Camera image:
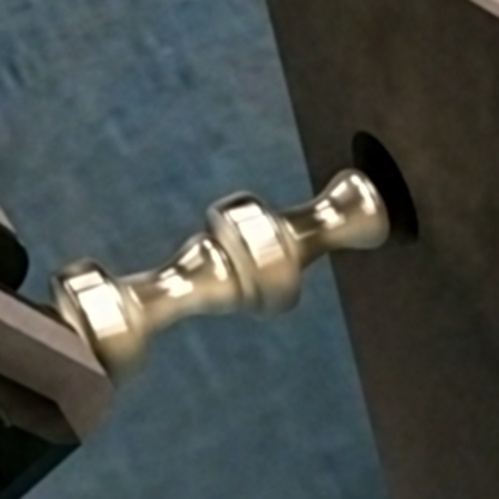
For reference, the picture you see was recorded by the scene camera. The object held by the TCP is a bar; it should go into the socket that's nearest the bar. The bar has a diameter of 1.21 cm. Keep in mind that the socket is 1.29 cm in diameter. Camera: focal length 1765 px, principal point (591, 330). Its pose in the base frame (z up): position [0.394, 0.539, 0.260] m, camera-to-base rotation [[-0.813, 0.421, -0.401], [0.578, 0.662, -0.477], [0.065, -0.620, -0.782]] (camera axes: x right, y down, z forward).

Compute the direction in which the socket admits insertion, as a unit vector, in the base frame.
[-1.00, 0.00, 0.00]

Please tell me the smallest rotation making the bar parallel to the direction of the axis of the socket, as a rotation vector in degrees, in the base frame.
[0, 0, 0]

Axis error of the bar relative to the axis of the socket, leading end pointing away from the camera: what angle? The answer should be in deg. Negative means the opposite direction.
0.1

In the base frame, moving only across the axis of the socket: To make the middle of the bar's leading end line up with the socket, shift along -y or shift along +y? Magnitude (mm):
-y, 3.7 mm

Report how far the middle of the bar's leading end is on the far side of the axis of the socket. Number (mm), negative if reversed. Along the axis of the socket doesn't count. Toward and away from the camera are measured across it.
-5.1

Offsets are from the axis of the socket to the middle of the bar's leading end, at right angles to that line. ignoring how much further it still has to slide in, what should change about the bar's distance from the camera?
make it farther

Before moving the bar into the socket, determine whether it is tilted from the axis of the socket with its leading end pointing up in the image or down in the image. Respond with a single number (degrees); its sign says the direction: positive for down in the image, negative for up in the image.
0.5

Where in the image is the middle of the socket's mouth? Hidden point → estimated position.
(384, 190)

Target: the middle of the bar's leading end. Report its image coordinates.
(376, 201)

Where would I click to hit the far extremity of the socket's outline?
(365, 198)

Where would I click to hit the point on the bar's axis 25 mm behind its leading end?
(141, 305)

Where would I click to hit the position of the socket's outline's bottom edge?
(411, 248)

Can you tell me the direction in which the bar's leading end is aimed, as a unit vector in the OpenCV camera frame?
[0.82, -0.41, 0.40]

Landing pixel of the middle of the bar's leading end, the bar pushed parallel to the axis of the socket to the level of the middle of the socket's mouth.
(403, 189)
